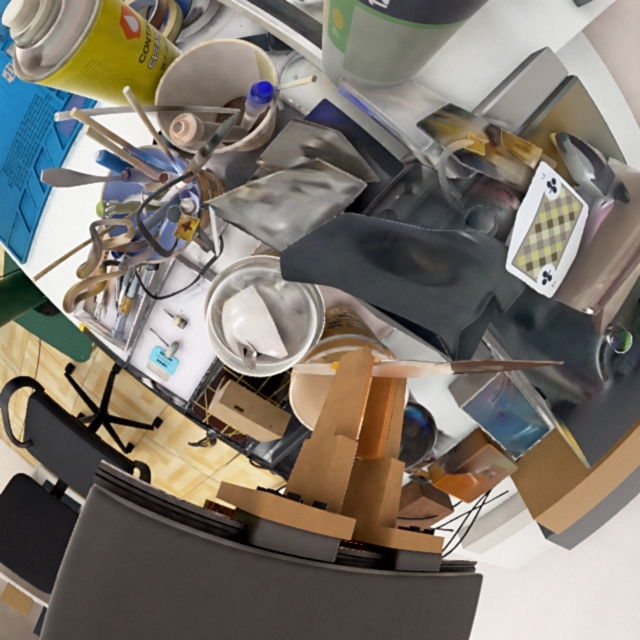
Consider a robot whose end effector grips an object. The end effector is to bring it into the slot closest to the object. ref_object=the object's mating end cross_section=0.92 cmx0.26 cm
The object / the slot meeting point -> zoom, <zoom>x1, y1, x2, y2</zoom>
<zoom>190, 300, 330, 440</zoom>
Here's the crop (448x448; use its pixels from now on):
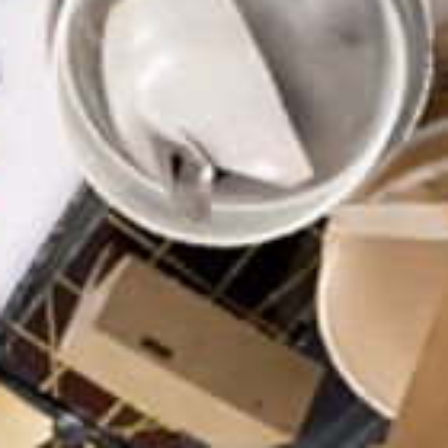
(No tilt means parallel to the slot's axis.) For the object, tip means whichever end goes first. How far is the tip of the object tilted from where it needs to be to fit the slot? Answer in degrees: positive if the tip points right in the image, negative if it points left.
+2°
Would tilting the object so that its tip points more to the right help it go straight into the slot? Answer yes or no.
no
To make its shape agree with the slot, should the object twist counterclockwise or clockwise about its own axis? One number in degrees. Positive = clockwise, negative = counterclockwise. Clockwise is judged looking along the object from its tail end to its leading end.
2
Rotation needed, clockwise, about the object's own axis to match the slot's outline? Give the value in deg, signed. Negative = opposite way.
2
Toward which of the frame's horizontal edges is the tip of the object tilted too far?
Toward the top edge
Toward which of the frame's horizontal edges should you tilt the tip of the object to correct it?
Toward the bottom edge
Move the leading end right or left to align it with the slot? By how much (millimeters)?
1 mm right
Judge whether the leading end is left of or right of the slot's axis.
left
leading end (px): (338, 218)
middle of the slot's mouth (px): (157, 348)
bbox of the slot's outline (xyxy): [140, 336, 172, 360]
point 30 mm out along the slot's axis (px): (190, 327)
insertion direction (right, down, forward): [-0.51, 0.42, 0.75]
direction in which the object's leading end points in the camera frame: [-0.45, 0.13, 0.89]
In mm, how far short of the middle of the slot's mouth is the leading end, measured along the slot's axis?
Can't tell exactly from this far: probably 107 to 138 mm. A closer look would settle it.
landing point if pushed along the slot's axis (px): (152, 342)
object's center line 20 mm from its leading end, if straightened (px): (390, 183)
